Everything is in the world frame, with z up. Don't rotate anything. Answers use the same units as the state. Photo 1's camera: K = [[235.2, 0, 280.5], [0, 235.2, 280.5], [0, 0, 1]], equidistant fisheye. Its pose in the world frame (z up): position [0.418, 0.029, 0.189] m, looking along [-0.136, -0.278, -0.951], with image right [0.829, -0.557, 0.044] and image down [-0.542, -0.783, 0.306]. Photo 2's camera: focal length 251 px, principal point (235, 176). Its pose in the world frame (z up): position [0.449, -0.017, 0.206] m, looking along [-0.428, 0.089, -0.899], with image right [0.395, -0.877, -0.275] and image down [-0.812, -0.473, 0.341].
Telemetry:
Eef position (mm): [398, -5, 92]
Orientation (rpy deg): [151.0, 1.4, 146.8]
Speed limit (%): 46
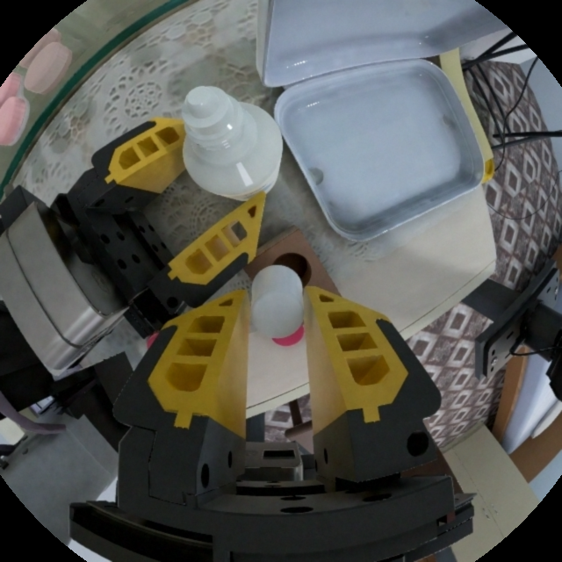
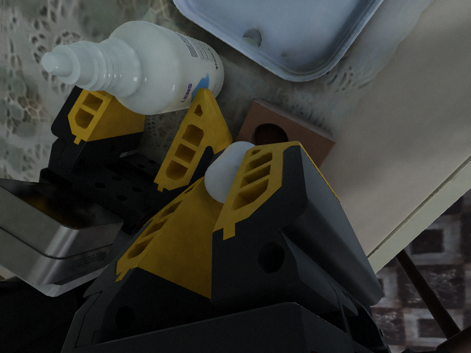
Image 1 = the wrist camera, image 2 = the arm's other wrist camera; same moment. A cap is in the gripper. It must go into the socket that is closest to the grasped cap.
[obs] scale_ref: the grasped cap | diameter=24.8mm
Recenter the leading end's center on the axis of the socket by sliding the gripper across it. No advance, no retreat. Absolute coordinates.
[406, -11, 92]
